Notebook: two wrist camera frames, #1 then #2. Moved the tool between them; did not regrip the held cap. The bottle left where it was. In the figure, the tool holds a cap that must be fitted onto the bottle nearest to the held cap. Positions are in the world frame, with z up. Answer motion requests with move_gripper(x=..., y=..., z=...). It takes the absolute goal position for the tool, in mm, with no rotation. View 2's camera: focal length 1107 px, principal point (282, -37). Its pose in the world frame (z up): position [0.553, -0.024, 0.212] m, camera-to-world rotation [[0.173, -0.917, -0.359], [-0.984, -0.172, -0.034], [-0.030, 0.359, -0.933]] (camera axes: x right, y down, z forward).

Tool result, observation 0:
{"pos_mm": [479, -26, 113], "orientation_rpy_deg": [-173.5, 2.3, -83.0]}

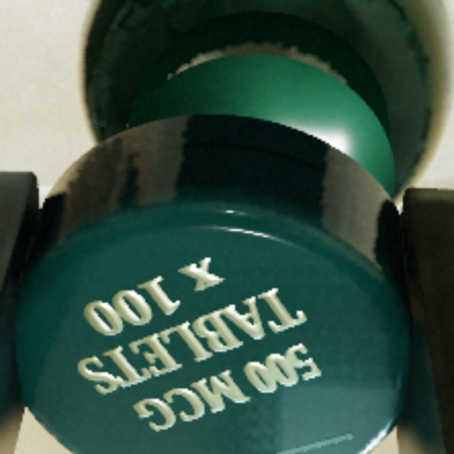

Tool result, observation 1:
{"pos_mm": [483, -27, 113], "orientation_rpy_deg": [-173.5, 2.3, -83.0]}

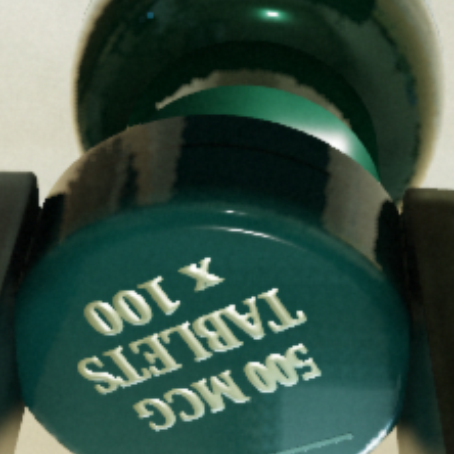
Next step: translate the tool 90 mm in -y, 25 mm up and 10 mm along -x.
move_gripper(x=473, y=-117, z=138)

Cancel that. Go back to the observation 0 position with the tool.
move_gripper(x=479, y=-26, z=113)

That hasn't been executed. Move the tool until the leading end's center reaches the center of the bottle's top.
move_gripper(x=486, y=-29, z=106)

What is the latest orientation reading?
[-173.5, 2.3, -83.0]
